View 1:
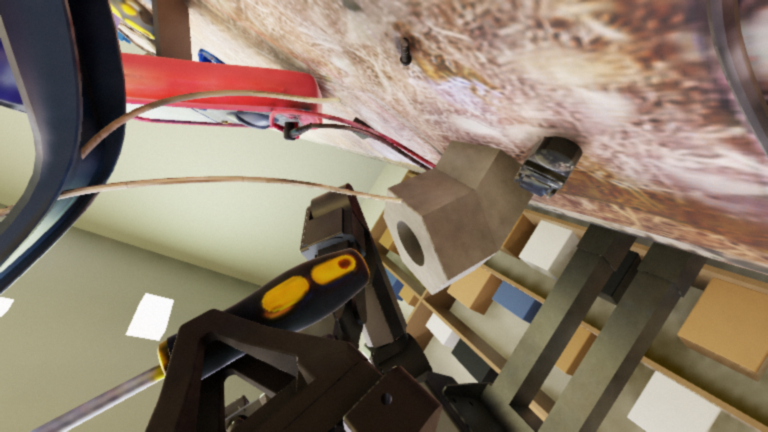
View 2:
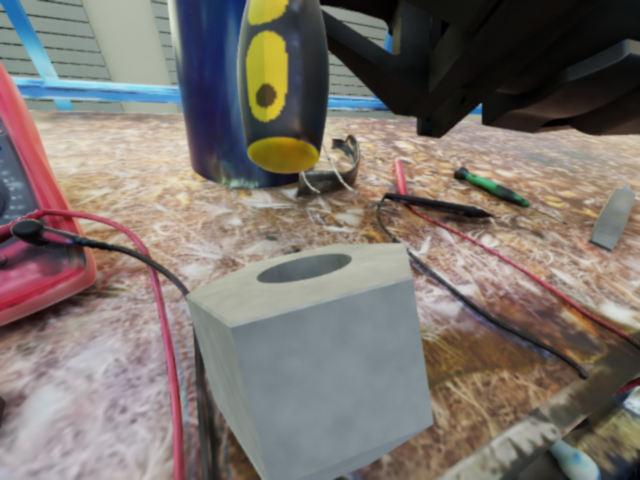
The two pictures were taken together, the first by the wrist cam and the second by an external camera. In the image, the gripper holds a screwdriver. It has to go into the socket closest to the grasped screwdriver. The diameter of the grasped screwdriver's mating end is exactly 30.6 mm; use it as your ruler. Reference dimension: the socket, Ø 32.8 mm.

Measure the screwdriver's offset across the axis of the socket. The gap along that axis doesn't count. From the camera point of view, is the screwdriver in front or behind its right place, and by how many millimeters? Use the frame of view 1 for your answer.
In front, 2.8 mm
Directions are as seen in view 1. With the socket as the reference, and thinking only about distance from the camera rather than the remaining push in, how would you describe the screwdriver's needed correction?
Further from the camera
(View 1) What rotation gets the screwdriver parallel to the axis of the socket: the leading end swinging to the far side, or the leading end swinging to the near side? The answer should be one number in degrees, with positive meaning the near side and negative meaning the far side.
17
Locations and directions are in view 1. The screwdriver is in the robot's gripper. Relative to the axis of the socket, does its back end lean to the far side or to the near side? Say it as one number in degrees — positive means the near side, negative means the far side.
17
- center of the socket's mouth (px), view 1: (409, 243)
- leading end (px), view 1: (361, 264)
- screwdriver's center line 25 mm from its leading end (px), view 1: (325, 283)
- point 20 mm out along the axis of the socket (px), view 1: (383, 257)
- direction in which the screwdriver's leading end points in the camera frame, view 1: [0.77, -0.34, 0.54]
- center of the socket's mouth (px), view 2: (304, 266)
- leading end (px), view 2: (284, 165)
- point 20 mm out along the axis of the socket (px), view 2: (293, 208)
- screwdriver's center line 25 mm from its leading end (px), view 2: (284, 98)
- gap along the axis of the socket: 35.0 mm
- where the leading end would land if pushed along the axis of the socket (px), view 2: (304, 264)
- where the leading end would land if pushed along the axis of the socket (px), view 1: (409, 239)
